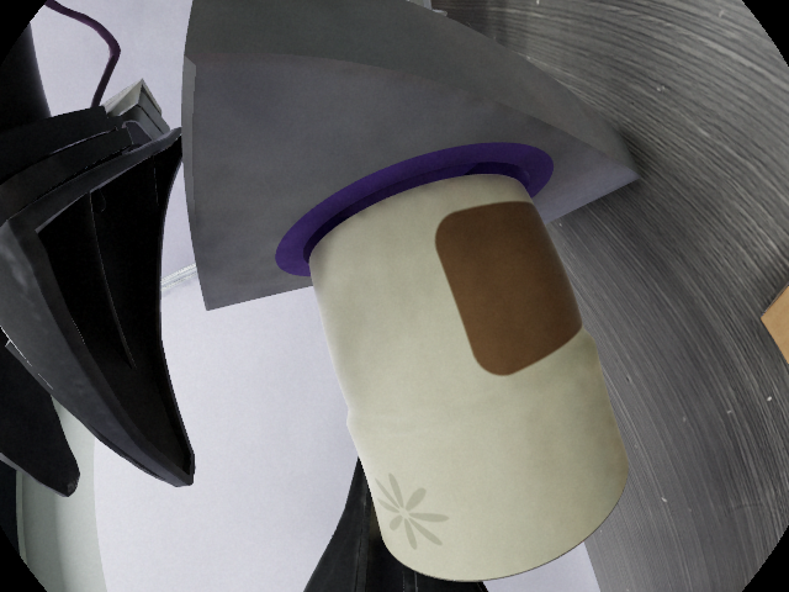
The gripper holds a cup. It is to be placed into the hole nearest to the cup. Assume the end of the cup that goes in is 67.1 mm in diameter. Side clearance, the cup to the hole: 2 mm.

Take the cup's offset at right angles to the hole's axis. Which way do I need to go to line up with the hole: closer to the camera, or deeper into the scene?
Deeper into the scene.
